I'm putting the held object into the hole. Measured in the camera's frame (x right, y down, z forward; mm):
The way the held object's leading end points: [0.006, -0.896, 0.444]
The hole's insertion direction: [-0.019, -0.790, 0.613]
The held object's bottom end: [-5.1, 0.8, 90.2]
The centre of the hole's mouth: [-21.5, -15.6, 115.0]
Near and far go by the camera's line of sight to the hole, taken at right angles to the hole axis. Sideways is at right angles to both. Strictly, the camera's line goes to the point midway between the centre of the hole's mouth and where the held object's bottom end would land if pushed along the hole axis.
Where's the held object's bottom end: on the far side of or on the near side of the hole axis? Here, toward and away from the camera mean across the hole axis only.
Near side

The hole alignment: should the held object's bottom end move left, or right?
Left

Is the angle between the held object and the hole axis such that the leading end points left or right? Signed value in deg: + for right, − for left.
0

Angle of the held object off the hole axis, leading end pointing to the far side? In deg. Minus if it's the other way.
-12
